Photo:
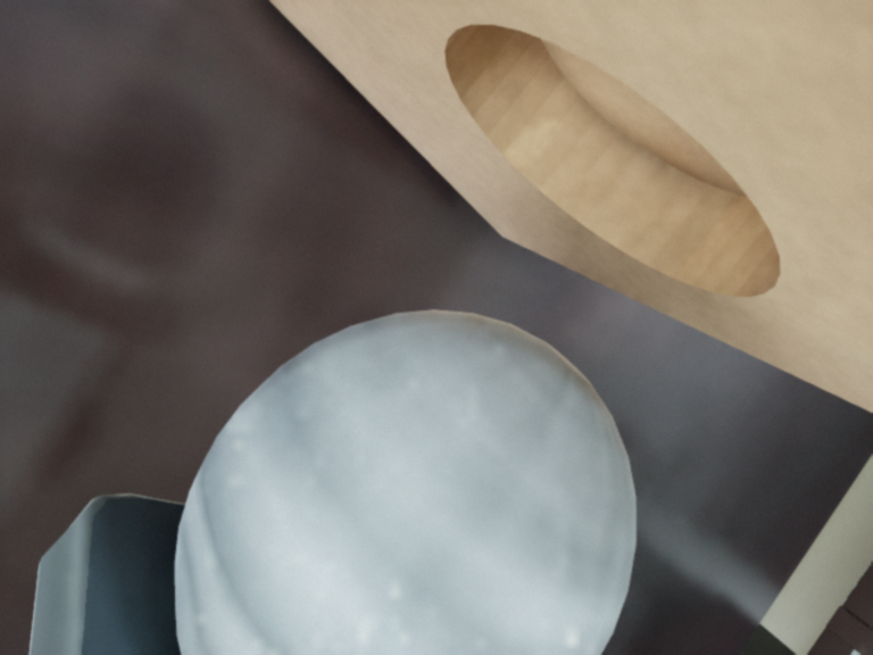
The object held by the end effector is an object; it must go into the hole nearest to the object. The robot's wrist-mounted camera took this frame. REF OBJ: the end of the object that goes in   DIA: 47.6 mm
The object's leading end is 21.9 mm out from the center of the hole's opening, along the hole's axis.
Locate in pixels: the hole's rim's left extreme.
(445, 61)
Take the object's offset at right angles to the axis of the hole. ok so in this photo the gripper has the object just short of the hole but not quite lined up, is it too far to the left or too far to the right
too far to the right
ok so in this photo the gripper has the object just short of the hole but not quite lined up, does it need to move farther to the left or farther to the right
farther to the left
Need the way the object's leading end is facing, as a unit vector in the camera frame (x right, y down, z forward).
[0.65, -0.74, -0.18]
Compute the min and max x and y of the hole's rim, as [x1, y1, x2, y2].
[444, 24, 780, 296]
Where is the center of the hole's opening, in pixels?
(598, 174)
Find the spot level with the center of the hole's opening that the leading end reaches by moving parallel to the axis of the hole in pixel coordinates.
(678, 223)
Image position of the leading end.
(566, 362)
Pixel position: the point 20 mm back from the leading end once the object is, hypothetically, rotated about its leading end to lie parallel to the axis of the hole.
(465, 490)
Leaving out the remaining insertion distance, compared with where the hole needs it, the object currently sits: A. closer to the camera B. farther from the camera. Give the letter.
A
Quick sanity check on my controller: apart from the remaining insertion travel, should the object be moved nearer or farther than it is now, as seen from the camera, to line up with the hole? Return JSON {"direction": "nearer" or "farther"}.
{"direction": "farther"}
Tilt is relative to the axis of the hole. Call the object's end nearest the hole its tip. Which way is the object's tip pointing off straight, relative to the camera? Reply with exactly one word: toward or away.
toward
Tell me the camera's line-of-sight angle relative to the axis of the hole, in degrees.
72°
